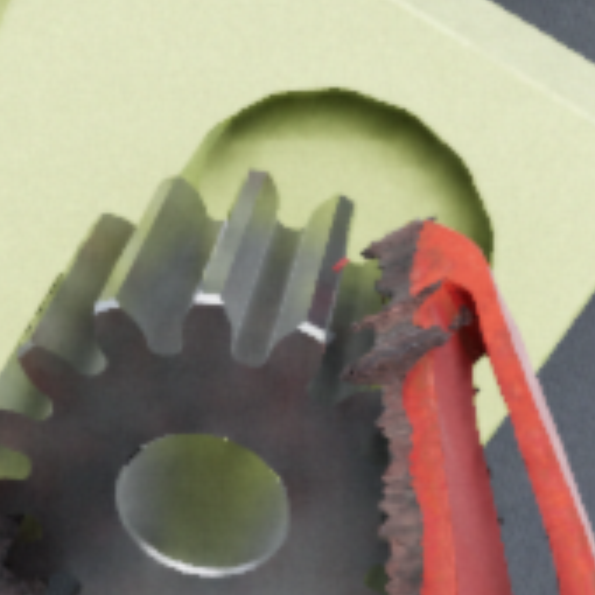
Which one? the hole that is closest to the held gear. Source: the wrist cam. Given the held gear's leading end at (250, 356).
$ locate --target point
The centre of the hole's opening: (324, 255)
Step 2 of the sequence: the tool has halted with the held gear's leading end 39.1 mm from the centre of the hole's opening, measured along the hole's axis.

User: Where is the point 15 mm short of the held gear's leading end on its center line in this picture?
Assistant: (223, 440)
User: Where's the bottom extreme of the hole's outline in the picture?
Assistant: (322, 411)
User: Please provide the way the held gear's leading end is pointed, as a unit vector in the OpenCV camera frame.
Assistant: [0.16, -0.52, 0.84]
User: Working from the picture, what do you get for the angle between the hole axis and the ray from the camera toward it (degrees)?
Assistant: 20
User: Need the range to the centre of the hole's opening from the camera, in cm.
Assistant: 18.0 cm
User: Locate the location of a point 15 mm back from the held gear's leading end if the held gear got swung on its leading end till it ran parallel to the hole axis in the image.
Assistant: (211, 412)
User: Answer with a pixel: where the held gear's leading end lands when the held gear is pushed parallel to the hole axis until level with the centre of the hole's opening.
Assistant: (322, 251)
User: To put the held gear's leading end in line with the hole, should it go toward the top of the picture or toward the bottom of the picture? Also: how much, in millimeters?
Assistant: 1 mm down
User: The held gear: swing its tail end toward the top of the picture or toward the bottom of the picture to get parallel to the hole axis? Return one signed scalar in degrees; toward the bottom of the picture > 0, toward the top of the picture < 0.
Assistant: -11
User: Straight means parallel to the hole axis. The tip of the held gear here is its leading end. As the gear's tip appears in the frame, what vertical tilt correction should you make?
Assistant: Tip tilted down
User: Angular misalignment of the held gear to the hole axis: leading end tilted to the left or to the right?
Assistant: left
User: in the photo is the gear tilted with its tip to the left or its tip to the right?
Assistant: left
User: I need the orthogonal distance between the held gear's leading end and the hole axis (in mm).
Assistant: 1
